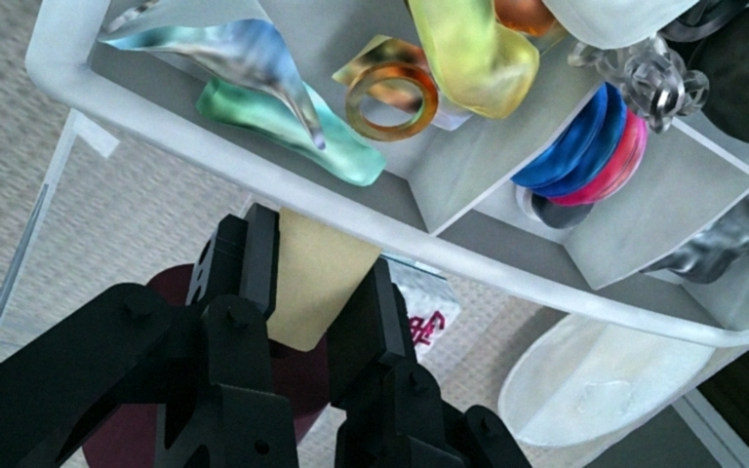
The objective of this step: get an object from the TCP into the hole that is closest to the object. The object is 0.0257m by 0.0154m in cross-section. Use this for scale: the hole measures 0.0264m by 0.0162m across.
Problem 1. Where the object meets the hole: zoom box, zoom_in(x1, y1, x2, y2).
zoom_in(210, 178, 500, 468)
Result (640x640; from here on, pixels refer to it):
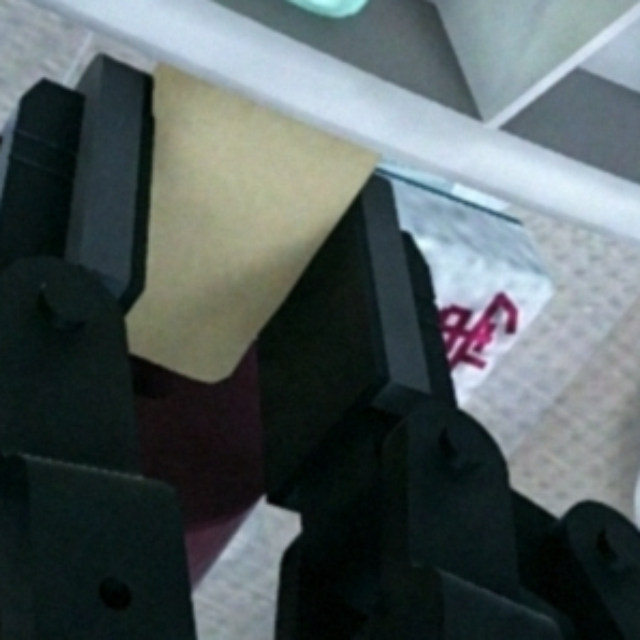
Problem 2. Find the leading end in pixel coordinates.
x=132, y=320
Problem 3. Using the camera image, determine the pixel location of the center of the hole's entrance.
x=81, y=340
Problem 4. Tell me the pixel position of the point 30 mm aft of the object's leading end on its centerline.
x=254, y=133
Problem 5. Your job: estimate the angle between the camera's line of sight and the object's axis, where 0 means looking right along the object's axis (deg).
55°
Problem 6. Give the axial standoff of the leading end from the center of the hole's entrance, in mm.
13.5 mm
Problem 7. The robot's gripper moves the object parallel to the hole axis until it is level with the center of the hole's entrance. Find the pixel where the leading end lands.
x=84, y=398
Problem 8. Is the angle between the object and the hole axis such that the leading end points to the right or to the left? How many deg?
Left, 1°
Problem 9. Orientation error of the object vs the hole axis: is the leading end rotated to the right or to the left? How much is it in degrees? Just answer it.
Left, 1°
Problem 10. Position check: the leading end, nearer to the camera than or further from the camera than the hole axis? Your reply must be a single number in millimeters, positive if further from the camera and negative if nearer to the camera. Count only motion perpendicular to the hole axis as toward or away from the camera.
-9.9
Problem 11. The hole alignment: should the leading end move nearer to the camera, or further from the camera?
Further
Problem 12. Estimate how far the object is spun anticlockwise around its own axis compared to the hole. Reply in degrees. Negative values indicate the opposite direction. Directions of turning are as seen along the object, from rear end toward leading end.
-9
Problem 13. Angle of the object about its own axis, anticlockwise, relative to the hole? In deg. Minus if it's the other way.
-9
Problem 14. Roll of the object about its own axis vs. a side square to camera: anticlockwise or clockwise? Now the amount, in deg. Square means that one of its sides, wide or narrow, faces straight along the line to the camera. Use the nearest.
Anticlockwise, 19°
